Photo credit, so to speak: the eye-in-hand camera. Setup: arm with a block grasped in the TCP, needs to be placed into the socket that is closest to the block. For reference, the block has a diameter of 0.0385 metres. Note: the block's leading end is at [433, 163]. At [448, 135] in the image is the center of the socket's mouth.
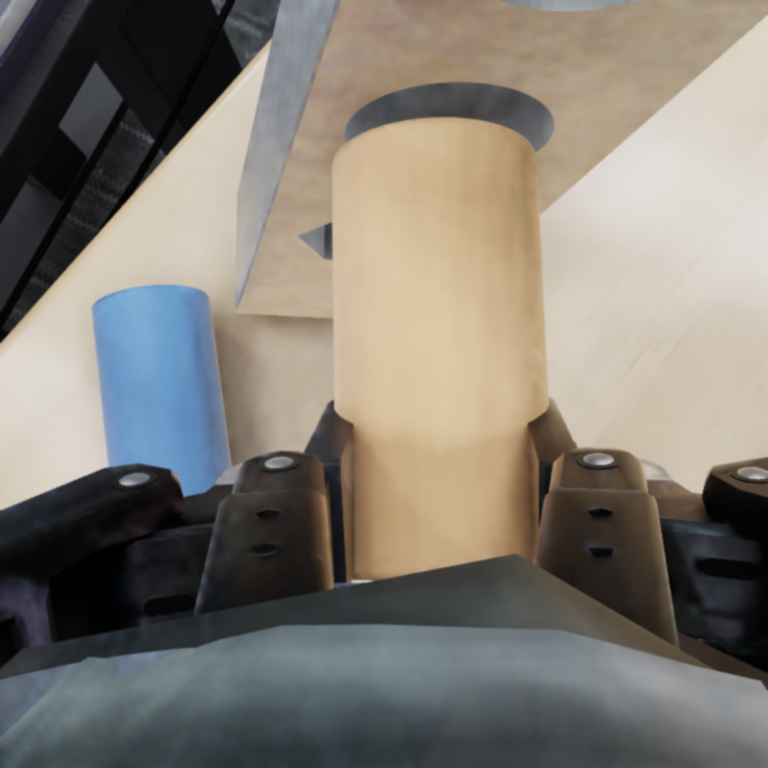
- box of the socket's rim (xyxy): [344, 82, 554, 177]
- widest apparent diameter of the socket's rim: 210 px
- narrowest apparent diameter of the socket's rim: 94 px
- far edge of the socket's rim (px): [448, 177]
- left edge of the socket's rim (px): [343, 139]
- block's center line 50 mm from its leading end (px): [441, 429]
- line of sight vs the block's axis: 66°
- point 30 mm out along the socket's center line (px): [452, 289]
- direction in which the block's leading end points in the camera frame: [-0.02, -0.98, 0.18]
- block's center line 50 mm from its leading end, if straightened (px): [438, 429]
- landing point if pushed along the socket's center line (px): [433, 136]
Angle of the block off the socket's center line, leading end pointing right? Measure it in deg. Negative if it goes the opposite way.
-1
